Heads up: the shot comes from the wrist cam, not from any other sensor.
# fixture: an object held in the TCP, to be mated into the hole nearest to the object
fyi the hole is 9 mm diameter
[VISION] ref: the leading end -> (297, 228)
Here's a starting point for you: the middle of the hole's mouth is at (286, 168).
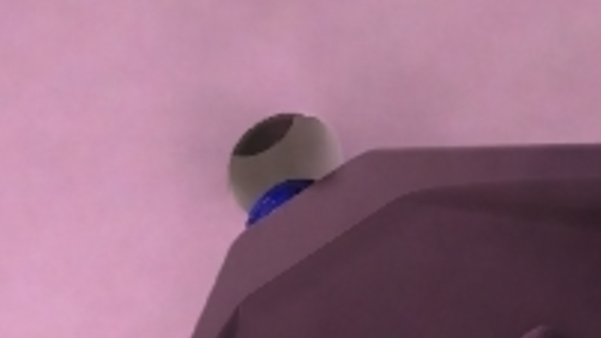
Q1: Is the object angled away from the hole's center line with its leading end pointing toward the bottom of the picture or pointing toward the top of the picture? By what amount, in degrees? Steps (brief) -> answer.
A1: Leading end at (297, 228)
10 mm back along its center line: (322, 276)
If it were straight, that would be at (335, 290)
The difference has a component of 16.0 px toward the top of the picture
At about 13.09 px/mm, that's 16.0 / 13.09 = 1.2 mm
Its tail end leans asin(1.2 / 10) = 7° that way, so its leading end points toward the bottom of the picture
Final answer: 7° down

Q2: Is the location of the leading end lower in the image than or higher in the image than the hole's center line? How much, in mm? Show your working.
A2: Leading end at (297, 228), hole at (286, 168)
Gap along the axis ≈ 7.3 mm
Pushed straight in, it lands at (273, 189)
Its miss has a component of 19.0 px toward the bottom of the picture
Scale that way ≈ 11.59 px/mm
Offset = 19.0 / 11.59 = 1.6 mm
Final answer: 1.6 mm lower
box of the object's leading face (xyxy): [242, 176, 350, 281]
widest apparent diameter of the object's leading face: 111 px
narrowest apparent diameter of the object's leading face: 101 px
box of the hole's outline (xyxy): [230, 115, 341, 221]
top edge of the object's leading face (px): (294, 175)
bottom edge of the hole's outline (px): (287, 221)
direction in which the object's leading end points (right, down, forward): [-0.24, -0.14, 0.96]
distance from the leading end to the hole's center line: 2.0 mm
